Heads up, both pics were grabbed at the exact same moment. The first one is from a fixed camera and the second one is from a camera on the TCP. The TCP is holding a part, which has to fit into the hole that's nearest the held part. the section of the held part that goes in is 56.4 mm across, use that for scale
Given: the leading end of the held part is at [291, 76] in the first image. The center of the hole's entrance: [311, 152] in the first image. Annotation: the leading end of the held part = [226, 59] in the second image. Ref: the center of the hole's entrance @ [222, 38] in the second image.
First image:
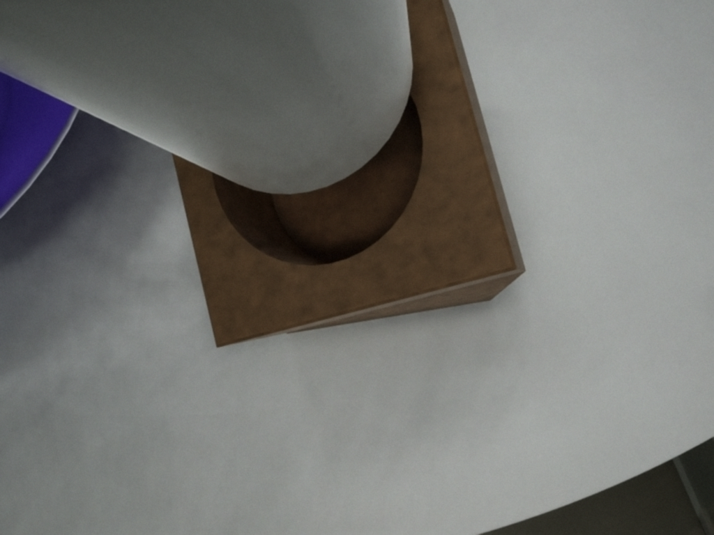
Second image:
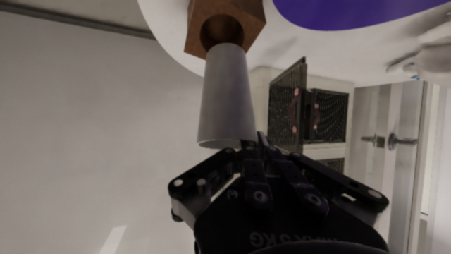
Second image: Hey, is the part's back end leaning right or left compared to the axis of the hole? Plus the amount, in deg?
Right, 1°
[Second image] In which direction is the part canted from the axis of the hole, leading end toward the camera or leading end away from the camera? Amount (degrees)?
Toward, 9°
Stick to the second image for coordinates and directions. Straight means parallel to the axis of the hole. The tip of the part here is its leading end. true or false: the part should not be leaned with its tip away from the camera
false
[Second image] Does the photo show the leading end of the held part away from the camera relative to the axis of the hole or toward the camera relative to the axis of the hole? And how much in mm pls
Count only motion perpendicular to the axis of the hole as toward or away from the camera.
Away, 11 mm
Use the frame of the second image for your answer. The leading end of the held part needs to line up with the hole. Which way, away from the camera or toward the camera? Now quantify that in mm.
Toward, 11 mm
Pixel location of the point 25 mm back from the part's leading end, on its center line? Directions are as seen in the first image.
[249, 17]
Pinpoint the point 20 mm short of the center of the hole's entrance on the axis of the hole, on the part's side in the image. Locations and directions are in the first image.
[278, 135]
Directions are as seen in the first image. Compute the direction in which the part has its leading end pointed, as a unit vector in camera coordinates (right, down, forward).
[0.20, 0.12, 0.97]
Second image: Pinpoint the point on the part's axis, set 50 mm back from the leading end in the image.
[226, 93]
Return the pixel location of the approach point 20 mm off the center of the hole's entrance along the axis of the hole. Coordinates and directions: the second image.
[221, 49]
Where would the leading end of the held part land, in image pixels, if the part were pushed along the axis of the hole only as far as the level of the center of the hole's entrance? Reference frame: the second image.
[226, 47]
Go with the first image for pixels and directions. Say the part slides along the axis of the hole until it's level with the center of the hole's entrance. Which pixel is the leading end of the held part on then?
[331, 105]
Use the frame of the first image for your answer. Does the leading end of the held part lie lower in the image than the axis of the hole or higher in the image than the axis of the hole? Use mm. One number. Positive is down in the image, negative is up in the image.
-12
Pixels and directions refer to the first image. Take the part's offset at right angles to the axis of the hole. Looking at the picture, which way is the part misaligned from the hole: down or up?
Up
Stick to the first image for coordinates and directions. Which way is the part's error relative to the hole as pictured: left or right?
Right
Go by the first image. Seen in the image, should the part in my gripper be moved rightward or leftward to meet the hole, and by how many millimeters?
Leftward, 5 mm
